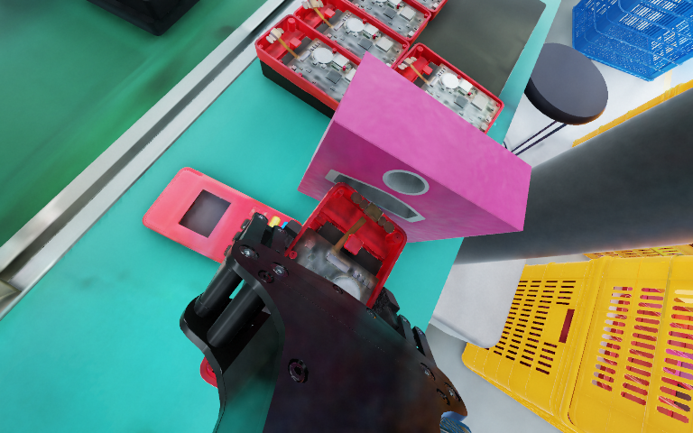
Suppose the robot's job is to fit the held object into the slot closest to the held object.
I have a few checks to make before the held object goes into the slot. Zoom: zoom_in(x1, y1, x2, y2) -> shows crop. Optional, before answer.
zoom_in(280, 110, 470, 300)
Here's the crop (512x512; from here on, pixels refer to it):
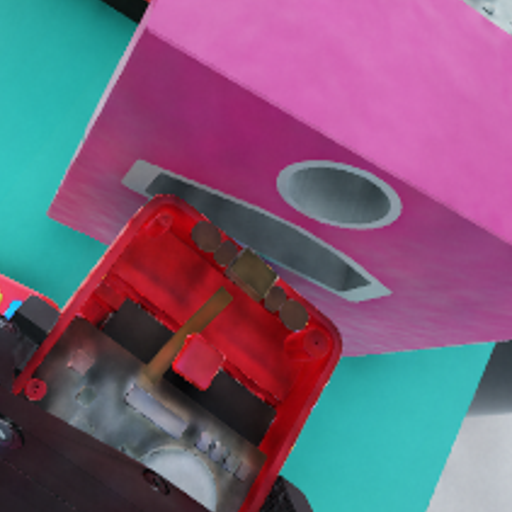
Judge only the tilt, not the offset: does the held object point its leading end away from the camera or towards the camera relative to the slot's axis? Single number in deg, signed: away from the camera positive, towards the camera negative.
+6.7
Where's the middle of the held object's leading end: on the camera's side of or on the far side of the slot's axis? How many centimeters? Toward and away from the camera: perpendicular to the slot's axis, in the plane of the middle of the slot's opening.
0.0 cm
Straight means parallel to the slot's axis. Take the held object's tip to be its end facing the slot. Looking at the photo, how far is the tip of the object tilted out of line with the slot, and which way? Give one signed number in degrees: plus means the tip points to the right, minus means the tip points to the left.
11.4°
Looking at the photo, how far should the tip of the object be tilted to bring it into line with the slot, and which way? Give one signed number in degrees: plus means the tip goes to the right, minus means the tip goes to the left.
-11.4°
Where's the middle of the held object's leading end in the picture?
(252, 265)
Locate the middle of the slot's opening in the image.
(264, 234)
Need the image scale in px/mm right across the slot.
3.9
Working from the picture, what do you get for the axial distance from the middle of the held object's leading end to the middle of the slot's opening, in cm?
0.9
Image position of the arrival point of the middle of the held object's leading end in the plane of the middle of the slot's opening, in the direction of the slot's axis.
(263, 235)
